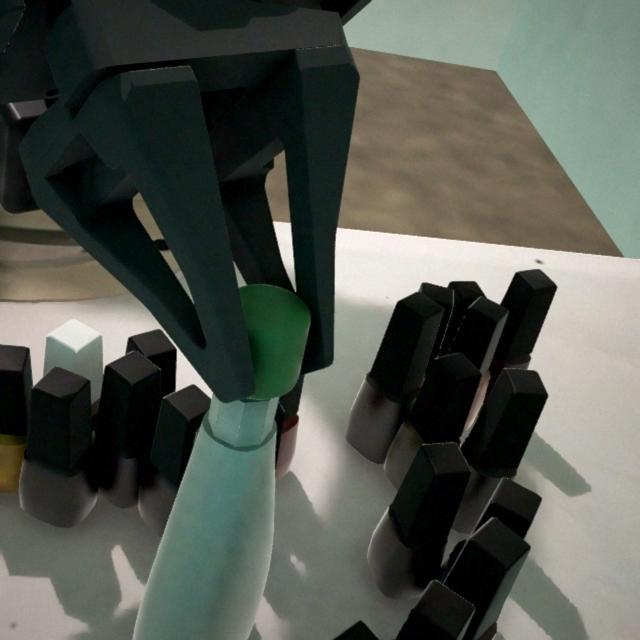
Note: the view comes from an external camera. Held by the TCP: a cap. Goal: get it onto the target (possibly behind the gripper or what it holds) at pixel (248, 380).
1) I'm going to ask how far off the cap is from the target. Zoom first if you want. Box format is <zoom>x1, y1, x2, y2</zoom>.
<zoom>190, 290, 340, 440</zoom>
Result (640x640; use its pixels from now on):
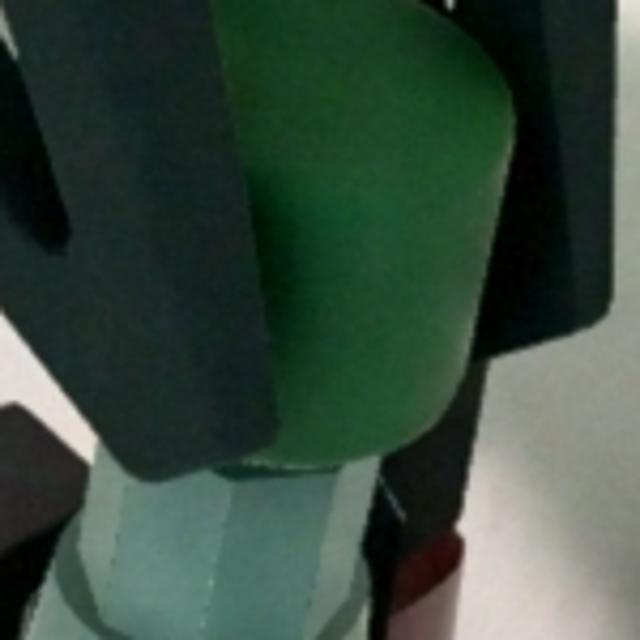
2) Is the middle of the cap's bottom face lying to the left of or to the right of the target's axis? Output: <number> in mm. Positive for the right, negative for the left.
+1.4
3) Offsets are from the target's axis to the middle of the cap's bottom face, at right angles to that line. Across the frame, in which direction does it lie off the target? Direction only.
right
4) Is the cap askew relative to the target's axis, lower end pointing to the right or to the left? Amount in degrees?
1 degree right
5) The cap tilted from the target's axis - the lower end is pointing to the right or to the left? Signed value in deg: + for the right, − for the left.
+1
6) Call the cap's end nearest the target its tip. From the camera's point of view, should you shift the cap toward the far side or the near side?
The far side
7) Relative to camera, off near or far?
Near
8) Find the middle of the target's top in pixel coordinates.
(250, 385)
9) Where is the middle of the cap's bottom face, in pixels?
(279, 355)
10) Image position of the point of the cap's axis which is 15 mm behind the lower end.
(311, 167)
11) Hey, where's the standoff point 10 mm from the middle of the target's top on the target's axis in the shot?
(274, 266)
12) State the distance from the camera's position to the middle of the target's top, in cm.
22.7 cm
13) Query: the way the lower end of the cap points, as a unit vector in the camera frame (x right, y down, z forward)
[-0.17, 0.79, 0.59]
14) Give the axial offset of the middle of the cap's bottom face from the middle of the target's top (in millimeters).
4.0
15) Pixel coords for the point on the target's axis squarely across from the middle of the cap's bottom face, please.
(260, 338)
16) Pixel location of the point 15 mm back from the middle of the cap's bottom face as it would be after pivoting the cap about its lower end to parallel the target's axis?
(317, 170)
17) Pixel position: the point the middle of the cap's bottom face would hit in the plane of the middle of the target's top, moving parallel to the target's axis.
(269, 402)
